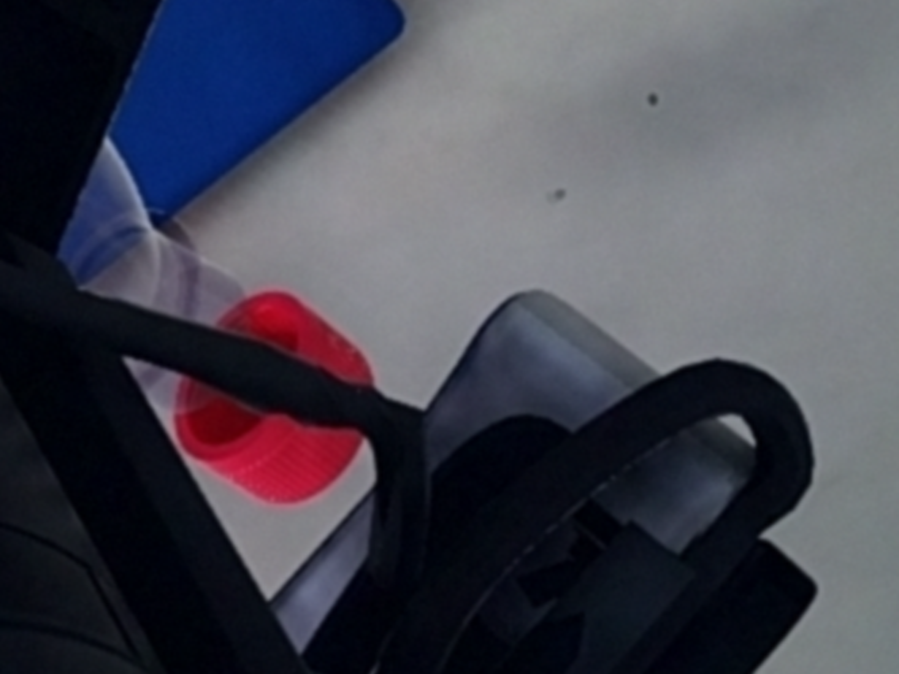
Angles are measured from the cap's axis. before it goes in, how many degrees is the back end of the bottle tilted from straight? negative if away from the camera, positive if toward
+14°
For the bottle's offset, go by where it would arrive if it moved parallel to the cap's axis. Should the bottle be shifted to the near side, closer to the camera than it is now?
Yes
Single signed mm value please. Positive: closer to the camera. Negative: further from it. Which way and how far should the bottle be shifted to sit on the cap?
2
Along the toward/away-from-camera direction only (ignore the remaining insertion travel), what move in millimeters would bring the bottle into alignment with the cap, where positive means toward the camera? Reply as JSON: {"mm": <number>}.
{"mm": 2}
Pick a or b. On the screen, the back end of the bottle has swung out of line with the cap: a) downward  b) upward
a
